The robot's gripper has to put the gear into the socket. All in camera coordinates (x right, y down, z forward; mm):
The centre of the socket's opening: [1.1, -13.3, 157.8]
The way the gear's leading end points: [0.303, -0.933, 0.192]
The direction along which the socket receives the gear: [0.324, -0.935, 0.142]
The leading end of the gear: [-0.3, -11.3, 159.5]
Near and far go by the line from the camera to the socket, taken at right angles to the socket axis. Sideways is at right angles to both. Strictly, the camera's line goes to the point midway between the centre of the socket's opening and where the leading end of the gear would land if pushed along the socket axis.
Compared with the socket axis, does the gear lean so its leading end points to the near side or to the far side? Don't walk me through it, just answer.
Far side
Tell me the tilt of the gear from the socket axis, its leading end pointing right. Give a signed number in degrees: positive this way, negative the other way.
-1
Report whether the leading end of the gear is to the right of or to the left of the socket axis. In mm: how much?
1 mm left
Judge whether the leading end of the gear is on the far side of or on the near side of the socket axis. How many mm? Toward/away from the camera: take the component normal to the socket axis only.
2 mm to the far side
